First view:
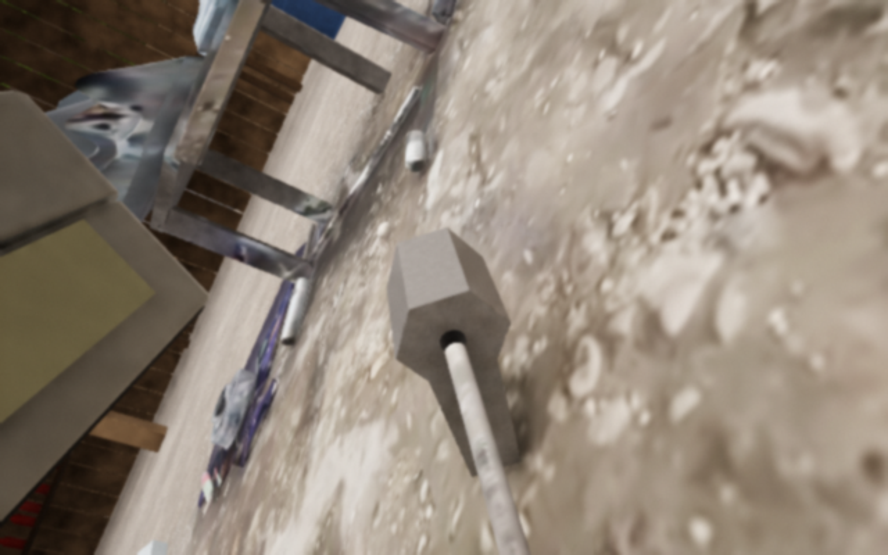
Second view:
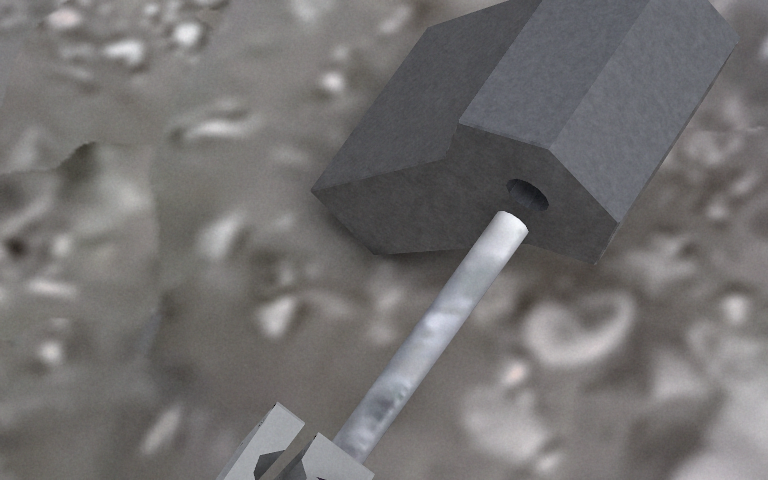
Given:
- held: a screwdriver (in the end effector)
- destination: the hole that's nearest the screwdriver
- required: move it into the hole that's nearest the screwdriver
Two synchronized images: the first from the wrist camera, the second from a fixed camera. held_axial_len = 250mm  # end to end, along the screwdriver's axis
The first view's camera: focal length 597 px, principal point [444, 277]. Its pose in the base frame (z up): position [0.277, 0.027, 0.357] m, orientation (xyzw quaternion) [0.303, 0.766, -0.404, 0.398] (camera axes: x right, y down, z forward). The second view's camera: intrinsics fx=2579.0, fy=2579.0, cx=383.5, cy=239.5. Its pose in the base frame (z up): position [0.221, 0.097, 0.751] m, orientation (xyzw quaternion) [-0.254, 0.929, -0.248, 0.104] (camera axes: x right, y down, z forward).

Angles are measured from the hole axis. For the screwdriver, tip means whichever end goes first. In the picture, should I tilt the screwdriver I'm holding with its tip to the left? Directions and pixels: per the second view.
Yes

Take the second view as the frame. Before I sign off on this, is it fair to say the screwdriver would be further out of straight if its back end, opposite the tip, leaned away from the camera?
Yes

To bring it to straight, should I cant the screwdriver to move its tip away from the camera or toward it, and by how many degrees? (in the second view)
Tip away from the camera, 5.7°

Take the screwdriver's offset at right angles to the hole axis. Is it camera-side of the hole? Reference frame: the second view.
Yes.

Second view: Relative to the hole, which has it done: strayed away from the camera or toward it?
toward
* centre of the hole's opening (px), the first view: [453, 341]
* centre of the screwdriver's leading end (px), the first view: [455, 350]
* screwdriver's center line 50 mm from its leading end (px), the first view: [486, 455]
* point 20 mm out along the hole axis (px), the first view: [461, 372]
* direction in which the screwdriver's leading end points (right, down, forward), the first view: [-0.18, -0.57, 0.80]
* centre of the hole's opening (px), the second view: [527, 195]
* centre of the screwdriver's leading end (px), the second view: [512, 222]
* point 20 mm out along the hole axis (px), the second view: [482, 262]
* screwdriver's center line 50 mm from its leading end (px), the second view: [385, 398]
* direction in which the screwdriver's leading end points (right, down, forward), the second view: [0.57, -0.76, 0.31]
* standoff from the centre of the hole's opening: 8.5 mm
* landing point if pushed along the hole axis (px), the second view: [532, 194]
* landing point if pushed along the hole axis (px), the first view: [452, 338]

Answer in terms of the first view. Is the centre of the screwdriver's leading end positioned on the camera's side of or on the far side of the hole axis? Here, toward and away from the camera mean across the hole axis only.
camera's side

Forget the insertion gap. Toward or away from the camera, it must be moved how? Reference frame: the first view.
Away from the camera
